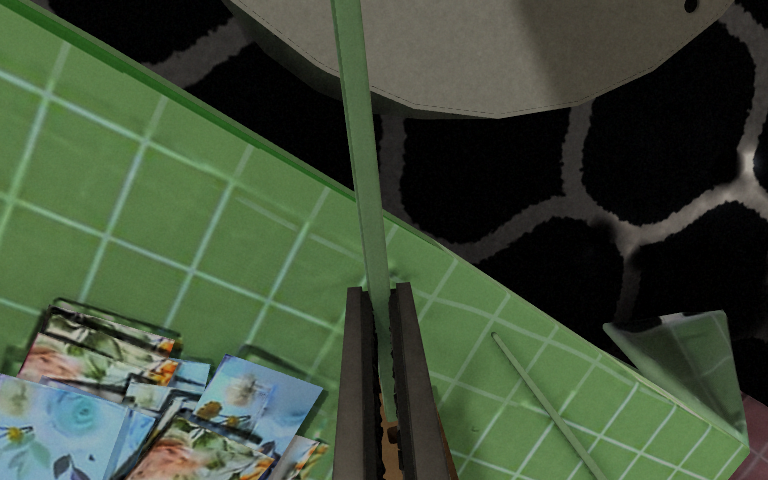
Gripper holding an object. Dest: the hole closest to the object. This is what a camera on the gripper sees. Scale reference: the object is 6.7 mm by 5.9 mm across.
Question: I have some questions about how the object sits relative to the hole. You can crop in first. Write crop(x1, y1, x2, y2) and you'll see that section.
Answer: crop(320, 360, 440, 480)
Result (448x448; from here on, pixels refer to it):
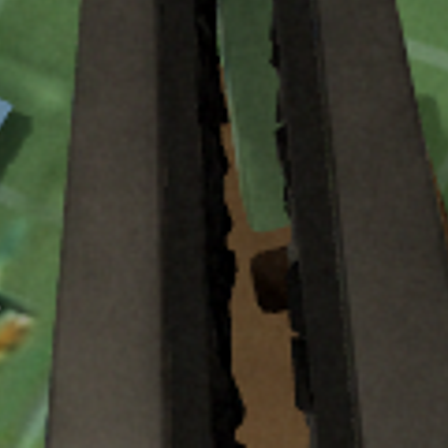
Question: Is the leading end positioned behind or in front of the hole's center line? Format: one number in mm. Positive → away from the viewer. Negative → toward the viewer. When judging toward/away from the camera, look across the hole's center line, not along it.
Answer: -2.8
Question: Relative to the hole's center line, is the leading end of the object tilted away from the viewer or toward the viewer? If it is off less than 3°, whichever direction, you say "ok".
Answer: ok
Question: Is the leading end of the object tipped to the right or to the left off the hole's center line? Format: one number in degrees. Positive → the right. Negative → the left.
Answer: 1
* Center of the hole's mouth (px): (285, 277)
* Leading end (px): (274, 205)
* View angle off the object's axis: 23°
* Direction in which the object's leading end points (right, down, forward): [0.06, 0.71, 0.70]
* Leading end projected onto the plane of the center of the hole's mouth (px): (282, 301)
